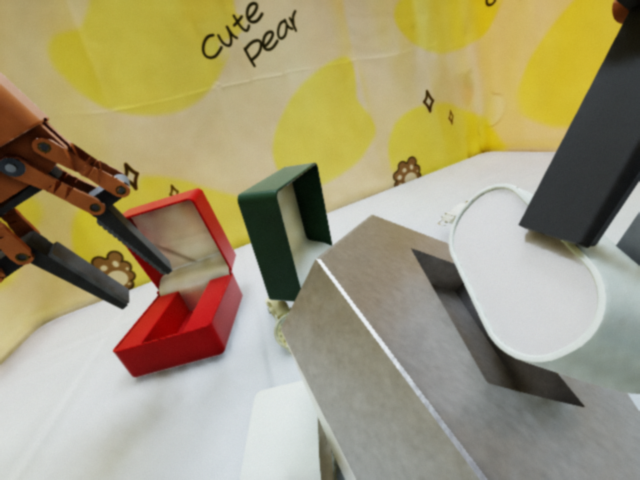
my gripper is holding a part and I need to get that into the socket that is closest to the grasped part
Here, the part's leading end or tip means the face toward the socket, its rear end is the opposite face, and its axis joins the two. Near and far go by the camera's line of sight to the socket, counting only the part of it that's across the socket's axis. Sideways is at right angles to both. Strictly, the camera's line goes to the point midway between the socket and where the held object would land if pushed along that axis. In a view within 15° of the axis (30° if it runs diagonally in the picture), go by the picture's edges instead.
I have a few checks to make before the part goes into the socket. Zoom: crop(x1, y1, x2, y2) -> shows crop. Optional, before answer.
crop(320, 140, 640, 460)
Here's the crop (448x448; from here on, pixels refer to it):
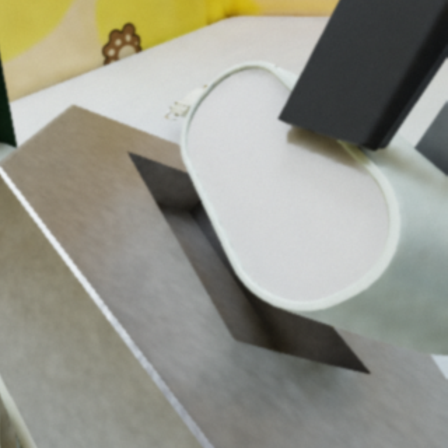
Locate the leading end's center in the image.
(258, 229)
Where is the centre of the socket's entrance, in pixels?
(222, 238)
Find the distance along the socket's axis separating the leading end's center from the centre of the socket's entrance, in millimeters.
8.2
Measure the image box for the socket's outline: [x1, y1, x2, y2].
[126, 150, 373, 375]
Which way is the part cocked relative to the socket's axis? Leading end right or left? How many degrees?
8 deg left
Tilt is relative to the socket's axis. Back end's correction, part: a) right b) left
b
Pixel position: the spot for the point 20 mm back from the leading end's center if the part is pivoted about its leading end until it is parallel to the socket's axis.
(307, 180)
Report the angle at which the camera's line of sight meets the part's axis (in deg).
66
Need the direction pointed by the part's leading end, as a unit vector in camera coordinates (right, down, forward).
[-0.40, 0.70, 0.59]
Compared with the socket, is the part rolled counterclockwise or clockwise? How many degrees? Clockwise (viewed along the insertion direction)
1 deg clockwise
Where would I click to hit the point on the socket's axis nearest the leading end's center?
(239, 219)
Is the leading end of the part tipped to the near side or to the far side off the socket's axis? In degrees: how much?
5 deg to the far side
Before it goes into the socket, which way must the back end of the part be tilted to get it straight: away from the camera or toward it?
The back end must be tilted 5° away from the camera.
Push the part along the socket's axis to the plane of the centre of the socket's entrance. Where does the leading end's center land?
(240, 247)
